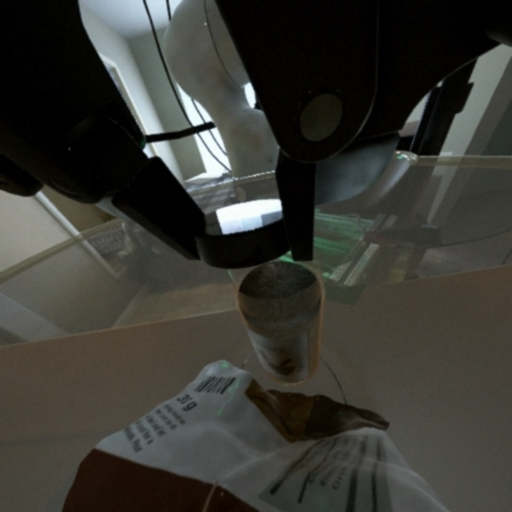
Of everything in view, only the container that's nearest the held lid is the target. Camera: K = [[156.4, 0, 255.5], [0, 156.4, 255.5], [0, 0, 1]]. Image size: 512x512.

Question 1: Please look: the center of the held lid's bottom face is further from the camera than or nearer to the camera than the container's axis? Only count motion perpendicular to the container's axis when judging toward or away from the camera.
further
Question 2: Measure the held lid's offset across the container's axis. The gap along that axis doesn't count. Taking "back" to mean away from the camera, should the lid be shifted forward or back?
forward
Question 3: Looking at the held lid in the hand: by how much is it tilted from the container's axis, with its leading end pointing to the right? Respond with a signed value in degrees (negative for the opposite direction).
-1
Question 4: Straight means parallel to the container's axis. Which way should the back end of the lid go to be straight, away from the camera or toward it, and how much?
Toward the camera, 5 degrees.
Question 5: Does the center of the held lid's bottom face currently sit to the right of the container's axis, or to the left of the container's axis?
left
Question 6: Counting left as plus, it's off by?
8.4 mm
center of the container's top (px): (276, 284)
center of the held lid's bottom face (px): (248, 240)
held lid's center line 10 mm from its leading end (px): (244, 219)
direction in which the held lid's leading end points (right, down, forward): [0.18, 0.85, 0.50]
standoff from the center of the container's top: 21.7 mm
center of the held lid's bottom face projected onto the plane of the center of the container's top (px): (257, 274)
